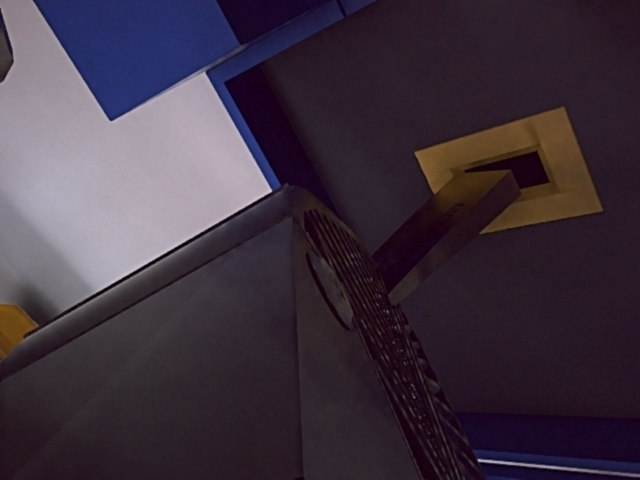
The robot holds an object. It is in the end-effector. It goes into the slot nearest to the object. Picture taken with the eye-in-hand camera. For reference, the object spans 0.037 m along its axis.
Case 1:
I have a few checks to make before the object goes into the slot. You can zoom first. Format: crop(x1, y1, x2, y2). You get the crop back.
crop(360, 80, 610, 330)
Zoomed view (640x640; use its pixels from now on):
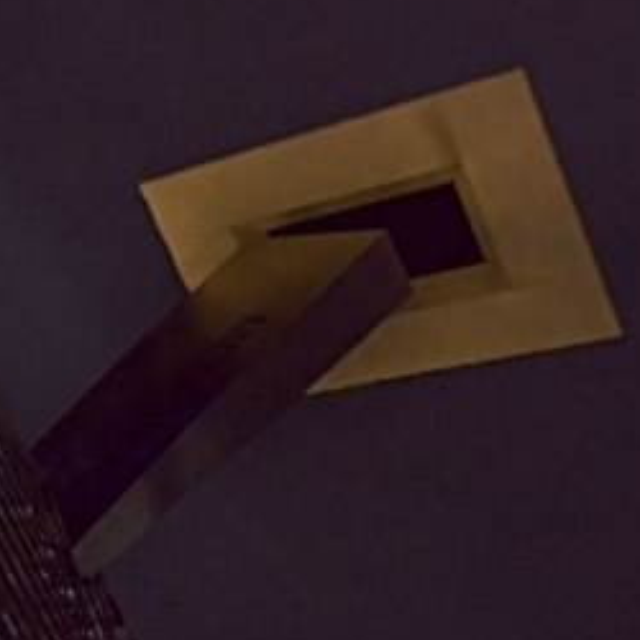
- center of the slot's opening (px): (365, 256)
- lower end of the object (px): (328, 264)
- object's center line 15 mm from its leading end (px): (173, 407)
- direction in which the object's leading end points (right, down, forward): [0.71, -0.59, 0.39]
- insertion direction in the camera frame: [0.51, -0.53, 0.68]
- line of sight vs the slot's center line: 32°
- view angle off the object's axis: 52°
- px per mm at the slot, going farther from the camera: 13.8
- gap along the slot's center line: 3.4 mm
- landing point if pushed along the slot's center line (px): (345, 239)
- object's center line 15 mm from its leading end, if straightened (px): (242, 391)
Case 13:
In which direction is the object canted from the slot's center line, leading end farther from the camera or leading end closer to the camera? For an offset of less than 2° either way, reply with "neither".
closer
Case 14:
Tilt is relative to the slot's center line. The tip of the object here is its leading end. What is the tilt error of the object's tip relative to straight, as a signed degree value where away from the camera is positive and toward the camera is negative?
-18°
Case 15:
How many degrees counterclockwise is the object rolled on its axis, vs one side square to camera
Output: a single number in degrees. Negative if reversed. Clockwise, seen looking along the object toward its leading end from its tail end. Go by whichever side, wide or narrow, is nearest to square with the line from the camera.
-28
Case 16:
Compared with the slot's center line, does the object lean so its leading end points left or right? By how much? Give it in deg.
11° right
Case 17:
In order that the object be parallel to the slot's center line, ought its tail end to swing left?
no
